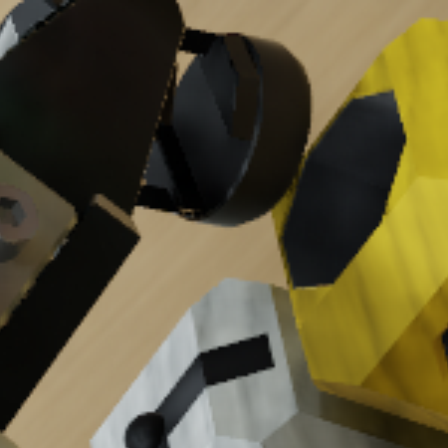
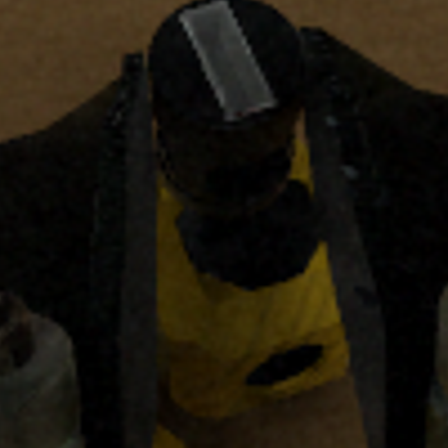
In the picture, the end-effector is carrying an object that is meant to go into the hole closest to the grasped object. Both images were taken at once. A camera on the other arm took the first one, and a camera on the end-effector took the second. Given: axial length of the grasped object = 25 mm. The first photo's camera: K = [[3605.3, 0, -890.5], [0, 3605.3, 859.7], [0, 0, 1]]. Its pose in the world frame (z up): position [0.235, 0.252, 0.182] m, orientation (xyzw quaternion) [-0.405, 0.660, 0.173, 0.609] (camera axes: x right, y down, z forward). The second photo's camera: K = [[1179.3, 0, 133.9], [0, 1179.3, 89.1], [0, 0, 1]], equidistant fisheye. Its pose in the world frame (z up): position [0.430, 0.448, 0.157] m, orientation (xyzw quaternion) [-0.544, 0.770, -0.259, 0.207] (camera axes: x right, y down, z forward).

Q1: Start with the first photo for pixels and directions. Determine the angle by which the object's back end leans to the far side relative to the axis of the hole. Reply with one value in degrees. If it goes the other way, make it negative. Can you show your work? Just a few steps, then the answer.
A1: Leading end at [266, 137]
10 mm back along its center line: [168, 119]
If it were straight, that would be at [169, 103]
The difference has a component of 3.7 px to the near side
At about 4.48 px/mm, that's 3.7 / 4.48 = 0.8 mm
Its back end leans asin(0.8 / 10) = 5° that way, so its leading end points to the far side
Answer: -5

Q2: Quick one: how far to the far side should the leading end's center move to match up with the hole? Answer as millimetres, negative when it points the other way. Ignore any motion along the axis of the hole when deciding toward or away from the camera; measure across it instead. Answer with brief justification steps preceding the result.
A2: The first photo: leading end at [266, 137], hole at [340, 189]
The second photo: leading end at [224, 163], hole at [251, 224]
Let g be the gap along the axis, d the offset away from the first photo's camera, and s the offset downward in the first photo
s ≈ -2.1 mm
In the first photo it looks 7.8 mm out along the axis: 0.9 g + 0.44 d = 7.8
In the second photo it looks -4.0 mm across the axis (right is positive): -0.84 d - 0.55 s = -4.0
Solving: g = 5.7 mm, d = 6.1 mm
Answer: -6.1

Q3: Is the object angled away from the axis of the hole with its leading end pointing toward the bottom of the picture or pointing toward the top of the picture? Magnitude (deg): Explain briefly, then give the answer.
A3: Leading end at [266, 137]
10 mm back along its center line: [168, 119]
If it were straight, that would be at [169, 103]
The difference has a component of 15.0 px toward the bottom of the picture
At about 11.56 px/mm, that's 15.0 / 11.56 = 1.3 mm
Its back end leans asin(1.3 / 10) = 7° that way, so its leading end points toward the top of the picture
Answer: up, 7 degrees

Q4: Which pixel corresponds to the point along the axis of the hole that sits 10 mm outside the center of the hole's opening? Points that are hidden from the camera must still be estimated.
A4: [242, 155]

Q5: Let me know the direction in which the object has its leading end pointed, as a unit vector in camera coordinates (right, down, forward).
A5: [0.96, 0.12, 0.24]

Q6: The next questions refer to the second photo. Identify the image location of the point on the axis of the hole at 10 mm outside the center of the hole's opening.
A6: [255, 179]

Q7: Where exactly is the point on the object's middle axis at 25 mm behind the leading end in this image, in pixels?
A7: [226, 59]

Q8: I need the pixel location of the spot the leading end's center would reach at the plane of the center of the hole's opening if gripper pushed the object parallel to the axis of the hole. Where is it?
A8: [223, 188]

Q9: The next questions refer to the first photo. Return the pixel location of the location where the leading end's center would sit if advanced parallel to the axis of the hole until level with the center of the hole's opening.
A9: [321, 156]

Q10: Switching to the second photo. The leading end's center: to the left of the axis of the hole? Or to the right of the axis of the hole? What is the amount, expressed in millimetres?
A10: left, 3.8 mm

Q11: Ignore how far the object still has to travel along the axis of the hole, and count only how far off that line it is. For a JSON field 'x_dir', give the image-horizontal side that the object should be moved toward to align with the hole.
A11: right
